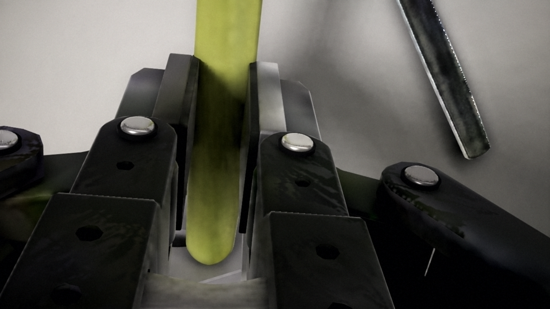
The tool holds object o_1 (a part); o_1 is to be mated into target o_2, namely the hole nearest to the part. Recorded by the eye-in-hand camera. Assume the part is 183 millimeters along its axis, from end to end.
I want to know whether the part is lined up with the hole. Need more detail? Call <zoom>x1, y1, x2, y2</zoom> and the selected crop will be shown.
<zoom>60, 49, 320, 309</zoom>
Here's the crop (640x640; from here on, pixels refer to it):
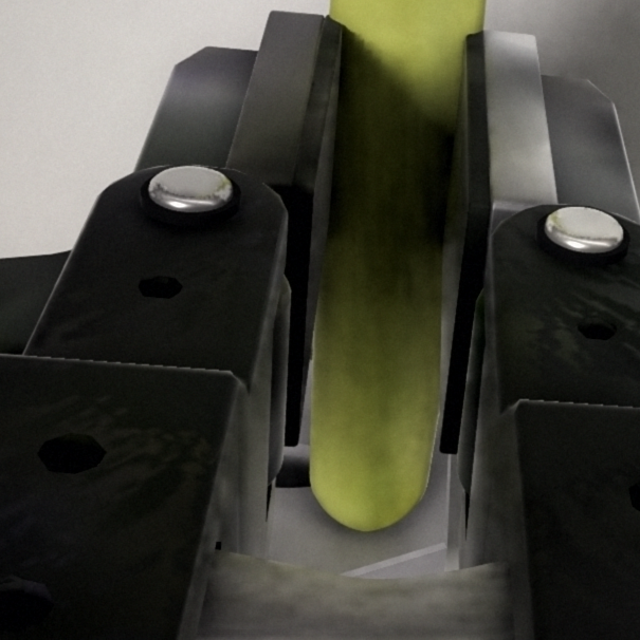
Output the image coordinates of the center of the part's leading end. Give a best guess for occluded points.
x=366, y=511
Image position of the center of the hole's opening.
x=283, y=464
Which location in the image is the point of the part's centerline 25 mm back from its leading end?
x=381, y=325
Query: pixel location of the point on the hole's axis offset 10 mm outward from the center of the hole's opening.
x=287, y=394
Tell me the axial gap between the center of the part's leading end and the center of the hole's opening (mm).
1
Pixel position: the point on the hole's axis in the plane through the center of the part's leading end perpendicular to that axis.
x=284, y=458
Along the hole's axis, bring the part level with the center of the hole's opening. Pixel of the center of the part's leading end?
x=365, y=517
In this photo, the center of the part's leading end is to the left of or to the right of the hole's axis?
right
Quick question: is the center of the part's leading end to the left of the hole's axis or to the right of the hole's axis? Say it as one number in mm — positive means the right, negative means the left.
10
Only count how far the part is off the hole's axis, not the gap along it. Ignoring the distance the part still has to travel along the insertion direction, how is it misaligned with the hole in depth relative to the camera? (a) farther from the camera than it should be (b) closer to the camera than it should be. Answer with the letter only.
b
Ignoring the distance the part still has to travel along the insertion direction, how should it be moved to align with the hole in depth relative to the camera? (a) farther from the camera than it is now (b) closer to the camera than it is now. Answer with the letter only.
a
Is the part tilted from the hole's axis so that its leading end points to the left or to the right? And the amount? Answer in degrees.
0°
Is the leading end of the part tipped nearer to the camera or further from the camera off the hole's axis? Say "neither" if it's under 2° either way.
neither
